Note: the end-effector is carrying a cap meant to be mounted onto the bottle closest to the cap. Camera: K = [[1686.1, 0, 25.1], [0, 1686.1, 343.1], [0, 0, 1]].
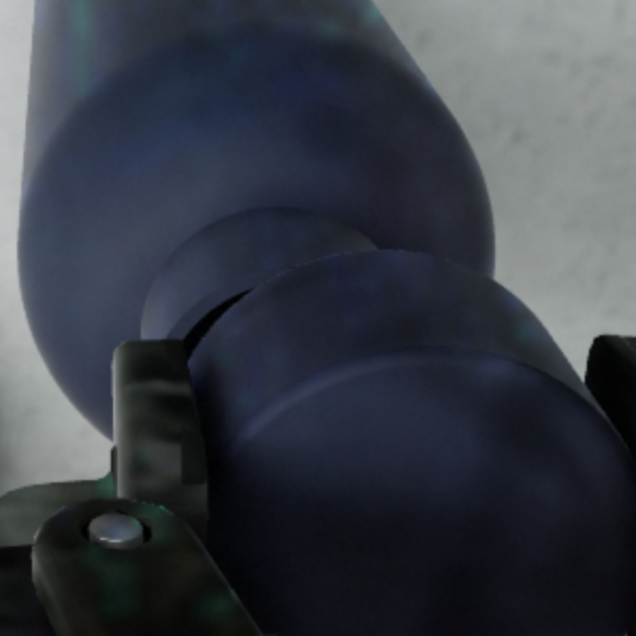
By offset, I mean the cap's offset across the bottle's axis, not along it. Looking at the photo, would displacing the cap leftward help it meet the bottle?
Yes
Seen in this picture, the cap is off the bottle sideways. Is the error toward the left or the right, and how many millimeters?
Toward the right, 7 mm
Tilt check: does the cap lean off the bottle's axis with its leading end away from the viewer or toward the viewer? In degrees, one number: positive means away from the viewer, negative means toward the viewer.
2
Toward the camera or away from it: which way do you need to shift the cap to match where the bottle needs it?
Away
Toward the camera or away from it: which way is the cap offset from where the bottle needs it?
Toward
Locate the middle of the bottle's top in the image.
(291, 398)
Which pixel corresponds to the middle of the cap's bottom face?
(367, 437)
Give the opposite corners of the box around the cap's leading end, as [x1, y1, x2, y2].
[166, 247, 572, 610]
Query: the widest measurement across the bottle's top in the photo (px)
292 px
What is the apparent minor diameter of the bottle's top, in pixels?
254 px
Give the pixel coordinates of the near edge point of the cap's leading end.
(313, 256)
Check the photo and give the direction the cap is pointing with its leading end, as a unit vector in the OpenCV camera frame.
[0.03, -0.38, 0.92]
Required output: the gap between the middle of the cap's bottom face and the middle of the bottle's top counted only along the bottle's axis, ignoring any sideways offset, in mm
35 mm
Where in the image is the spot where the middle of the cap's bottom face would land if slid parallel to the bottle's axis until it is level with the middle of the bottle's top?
(321, 304)
